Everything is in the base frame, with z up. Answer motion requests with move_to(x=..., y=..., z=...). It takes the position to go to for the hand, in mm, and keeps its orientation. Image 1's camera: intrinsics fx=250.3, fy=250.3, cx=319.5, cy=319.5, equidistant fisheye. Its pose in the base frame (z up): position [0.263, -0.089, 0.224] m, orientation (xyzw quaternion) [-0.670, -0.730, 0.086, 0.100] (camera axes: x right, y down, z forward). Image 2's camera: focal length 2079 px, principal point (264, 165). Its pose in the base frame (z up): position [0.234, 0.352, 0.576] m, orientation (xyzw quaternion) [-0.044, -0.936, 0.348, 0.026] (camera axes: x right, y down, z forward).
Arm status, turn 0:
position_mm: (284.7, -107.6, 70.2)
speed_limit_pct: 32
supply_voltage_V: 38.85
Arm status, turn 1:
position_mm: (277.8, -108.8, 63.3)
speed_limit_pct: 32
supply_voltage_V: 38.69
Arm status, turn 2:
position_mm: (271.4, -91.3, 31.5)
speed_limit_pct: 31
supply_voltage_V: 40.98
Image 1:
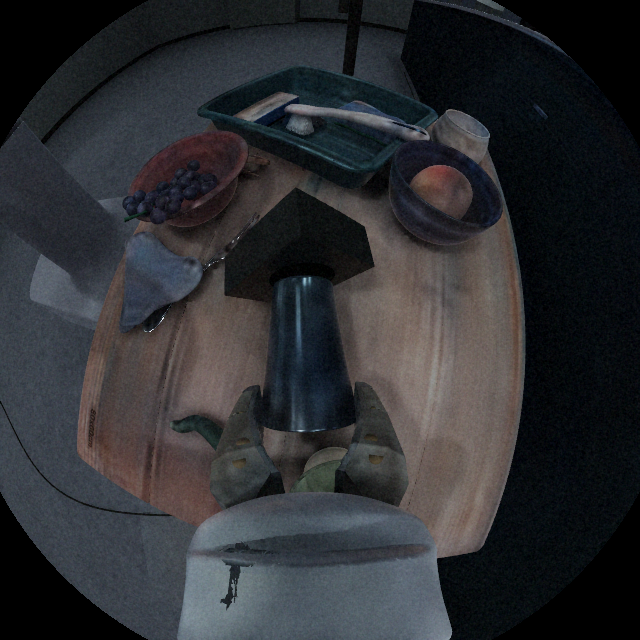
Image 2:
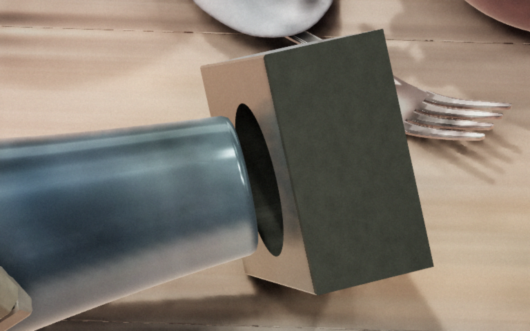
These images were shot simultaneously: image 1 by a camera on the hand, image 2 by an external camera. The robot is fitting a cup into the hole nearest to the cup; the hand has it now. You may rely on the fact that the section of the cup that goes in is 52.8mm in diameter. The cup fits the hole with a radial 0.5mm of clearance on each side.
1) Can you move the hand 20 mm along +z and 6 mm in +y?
move_to(x=271.4, y=-85.3, z=51.5)
